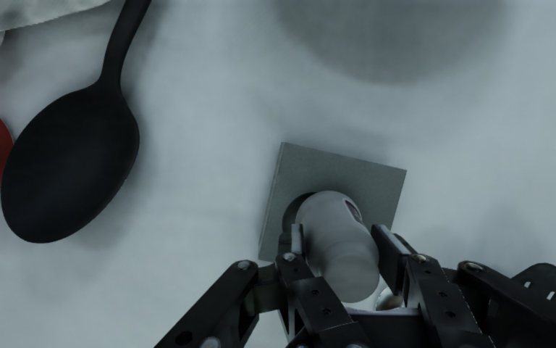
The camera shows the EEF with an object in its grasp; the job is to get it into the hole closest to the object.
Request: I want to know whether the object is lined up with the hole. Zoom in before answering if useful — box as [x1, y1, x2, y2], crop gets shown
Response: [240, 160, 400, 320]
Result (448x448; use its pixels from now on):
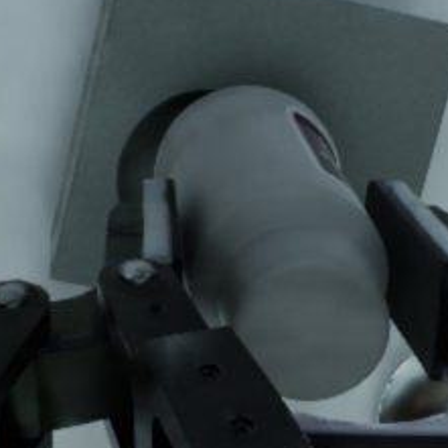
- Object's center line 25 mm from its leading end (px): (259, 213)
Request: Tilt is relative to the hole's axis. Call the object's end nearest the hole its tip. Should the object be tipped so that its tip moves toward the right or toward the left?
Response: Its tip should move toward the left.
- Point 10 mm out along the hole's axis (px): (213, 190)
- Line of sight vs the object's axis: 23.1 deg
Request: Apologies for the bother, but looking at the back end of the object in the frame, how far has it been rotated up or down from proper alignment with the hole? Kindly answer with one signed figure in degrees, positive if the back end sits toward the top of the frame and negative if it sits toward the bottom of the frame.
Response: -5.1°
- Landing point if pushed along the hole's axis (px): (238, 165)
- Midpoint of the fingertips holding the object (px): (267, 218)
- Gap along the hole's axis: 5 mm
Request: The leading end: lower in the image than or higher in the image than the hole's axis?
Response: Higher
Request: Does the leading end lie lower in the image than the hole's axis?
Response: No
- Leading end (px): (243, 171)
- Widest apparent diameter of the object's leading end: 180 px
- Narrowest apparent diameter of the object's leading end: 167 px
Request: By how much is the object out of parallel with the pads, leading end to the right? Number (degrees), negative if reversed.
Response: 0.0
